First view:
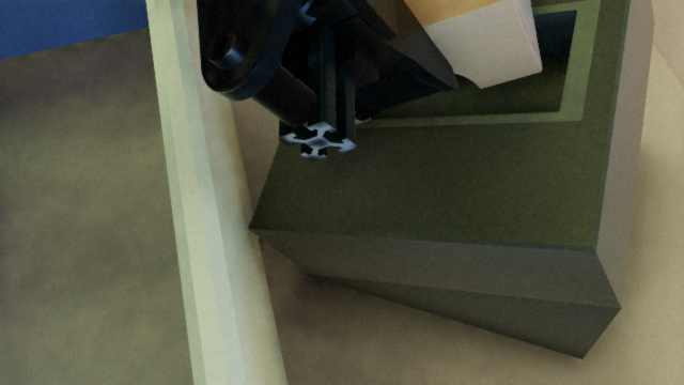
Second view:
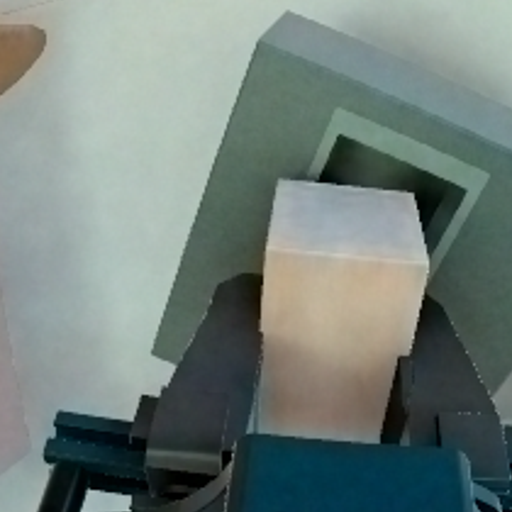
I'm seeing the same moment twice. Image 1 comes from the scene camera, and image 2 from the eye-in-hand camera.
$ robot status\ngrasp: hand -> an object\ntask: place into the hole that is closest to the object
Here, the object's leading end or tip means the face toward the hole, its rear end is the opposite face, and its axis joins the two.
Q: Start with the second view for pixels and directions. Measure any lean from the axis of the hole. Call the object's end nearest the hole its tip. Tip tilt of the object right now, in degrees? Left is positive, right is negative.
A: +7°

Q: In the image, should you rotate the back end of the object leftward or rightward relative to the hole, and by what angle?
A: Leftward, 7°

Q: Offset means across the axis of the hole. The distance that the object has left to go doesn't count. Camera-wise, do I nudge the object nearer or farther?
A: nearer

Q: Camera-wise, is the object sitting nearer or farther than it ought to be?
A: farther

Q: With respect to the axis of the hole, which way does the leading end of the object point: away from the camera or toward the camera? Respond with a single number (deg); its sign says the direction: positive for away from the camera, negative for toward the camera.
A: 1

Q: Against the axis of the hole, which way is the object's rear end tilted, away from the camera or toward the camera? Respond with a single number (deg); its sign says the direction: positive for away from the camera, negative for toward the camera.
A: -1

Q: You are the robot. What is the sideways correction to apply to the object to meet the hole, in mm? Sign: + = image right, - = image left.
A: +2.7 mm

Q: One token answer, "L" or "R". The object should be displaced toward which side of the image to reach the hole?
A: R

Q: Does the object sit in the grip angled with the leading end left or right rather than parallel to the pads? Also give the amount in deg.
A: 0°

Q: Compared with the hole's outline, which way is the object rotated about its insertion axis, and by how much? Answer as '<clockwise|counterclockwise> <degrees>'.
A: counterclockwise 16

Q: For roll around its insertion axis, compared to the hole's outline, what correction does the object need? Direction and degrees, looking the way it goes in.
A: Clockwise 16°

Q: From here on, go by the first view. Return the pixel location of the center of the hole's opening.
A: (449, 68)

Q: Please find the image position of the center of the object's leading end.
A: (421, 59)

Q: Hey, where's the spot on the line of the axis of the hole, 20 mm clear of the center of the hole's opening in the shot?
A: (420, 18)

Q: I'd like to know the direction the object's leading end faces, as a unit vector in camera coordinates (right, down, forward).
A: [0.46, 0.37, 0.81]

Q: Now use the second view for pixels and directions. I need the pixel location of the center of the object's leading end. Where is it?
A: (330, 301)

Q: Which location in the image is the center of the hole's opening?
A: (348, 272)

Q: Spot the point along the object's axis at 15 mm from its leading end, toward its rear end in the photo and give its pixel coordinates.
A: (330, 341)

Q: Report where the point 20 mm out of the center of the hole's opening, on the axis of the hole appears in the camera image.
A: (338, 323)

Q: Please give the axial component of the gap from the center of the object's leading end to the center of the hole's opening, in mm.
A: 3.4 mm

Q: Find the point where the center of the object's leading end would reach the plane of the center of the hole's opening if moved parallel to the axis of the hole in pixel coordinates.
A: (332, 293)

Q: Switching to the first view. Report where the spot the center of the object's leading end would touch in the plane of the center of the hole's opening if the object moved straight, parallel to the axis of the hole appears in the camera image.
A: (425, 67)

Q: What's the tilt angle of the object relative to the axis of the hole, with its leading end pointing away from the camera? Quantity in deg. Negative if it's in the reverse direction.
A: 7

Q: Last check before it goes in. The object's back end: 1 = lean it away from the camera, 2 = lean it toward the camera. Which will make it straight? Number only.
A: 1

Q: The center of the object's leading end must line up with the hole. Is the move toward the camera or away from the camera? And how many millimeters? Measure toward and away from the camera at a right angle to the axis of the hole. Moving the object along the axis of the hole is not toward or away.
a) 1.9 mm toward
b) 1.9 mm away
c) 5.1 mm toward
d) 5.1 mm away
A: c

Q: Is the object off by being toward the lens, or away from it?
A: Away from the lens, 5.1 mm.
